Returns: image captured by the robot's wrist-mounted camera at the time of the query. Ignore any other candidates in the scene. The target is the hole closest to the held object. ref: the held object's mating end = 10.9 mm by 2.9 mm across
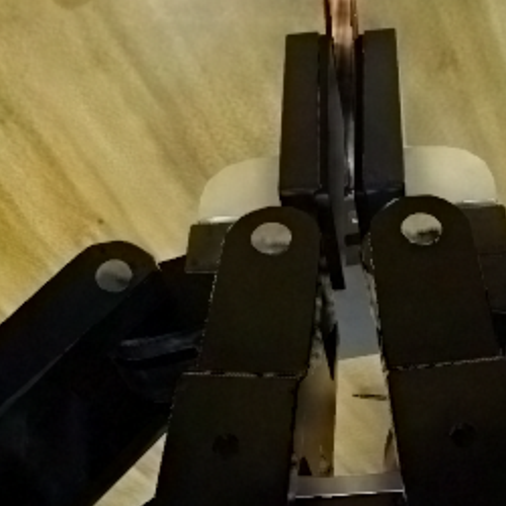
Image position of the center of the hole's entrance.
(370, 236)

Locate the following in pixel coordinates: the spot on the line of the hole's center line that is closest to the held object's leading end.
(367, 220)

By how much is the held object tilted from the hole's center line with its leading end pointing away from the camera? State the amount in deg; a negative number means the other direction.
11

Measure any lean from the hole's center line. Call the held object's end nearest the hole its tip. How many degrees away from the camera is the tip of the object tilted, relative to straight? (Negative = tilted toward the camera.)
11°

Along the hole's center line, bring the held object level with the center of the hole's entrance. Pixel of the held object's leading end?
(370, 236)

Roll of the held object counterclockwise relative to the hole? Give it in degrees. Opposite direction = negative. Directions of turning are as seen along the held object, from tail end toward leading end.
-3

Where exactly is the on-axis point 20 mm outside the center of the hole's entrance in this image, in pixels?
(357, 169)

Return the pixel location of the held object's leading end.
(367, 220)

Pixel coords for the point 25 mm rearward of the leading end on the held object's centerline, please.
(357, 146)

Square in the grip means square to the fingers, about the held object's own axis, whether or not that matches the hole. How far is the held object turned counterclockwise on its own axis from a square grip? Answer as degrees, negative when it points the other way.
1

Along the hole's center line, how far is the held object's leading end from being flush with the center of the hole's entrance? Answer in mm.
5.0 mm
